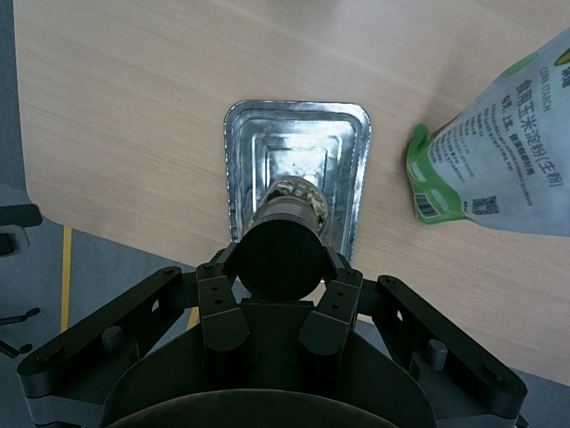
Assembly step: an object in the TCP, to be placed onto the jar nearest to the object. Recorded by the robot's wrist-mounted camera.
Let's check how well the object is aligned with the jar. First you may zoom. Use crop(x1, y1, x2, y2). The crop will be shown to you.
crop(200, 150, 350, 300)
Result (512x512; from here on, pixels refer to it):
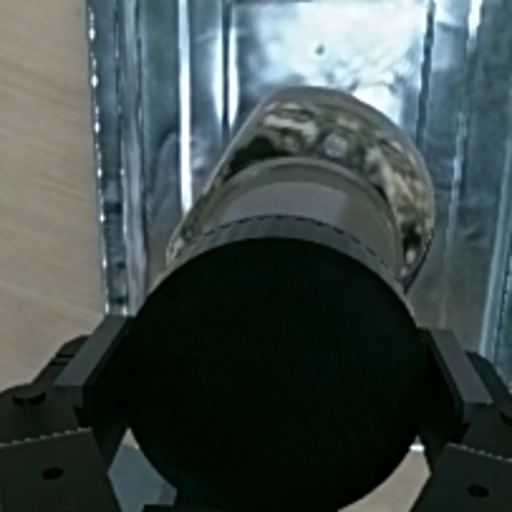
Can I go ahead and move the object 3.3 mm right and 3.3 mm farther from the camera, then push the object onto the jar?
No. That move goes the wrong way. Swing the object's tail end 5° farther from the camera, pivoting on its leading end. Shift the object 3.3 mm right and 3.3 mm closer to the camera. Then slide it straight on.
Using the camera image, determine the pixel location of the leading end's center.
(277, 348)
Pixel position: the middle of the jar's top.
(295, 279)
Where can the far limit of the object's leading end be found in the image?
(270, 472)
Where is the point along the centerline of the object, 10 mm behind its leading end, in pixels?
(276, 368)
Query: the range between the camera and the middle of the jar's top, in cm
18.9 cm
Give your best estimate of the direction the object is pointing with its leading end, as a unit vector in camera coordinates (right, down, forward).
[0.01, -0.22, 0.97]
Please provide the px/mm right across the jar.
3.6
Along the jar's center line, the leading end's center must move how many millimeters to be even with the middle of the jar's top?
33.6 mm
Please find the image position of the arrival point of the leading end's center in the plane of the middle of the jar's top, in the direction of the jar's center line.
(282, 289)
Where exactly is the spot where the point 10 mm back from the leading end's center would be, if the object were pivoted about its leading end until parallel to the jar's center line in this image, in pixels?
(275, 371)
